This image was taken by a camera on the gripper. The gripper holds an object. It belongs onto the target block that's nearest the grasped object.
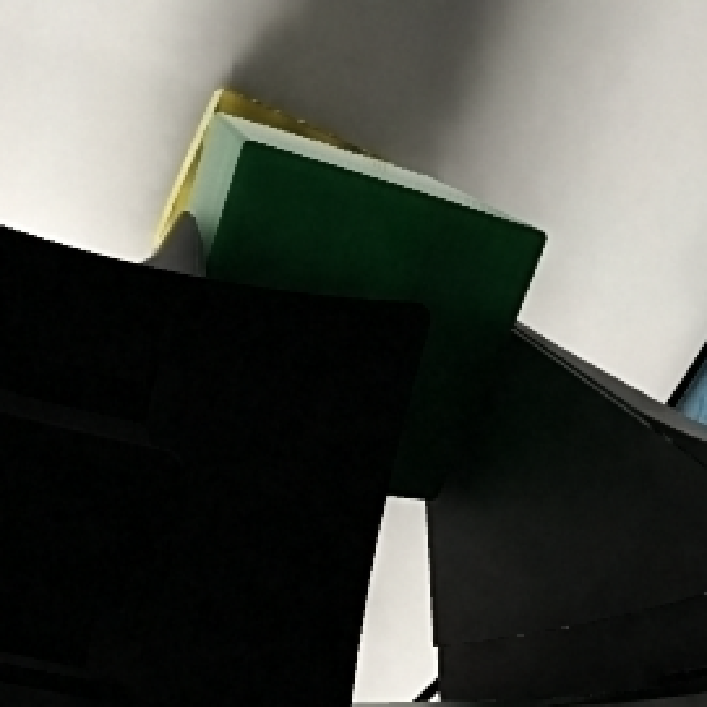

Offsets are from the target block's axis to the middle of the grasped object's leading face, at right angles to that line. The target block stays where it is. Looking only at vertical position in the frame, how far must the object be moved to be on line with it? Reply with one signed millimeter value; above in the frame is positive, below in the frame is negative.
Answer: +3.5 mm
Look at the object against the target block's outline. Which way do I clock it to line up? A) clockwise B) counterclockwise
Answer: A
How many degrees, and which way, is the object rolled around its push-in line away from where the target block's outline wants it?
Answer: 7° counterclockwise.
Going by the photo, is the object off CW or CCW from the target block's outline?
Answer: It's off 7° CCW.
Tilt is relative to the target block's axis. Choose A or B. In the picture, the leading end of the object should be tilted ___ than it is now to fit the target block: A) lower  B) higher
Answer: A
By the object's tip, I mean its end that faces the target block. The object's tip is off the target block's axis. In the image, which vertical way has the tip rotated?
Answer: Up
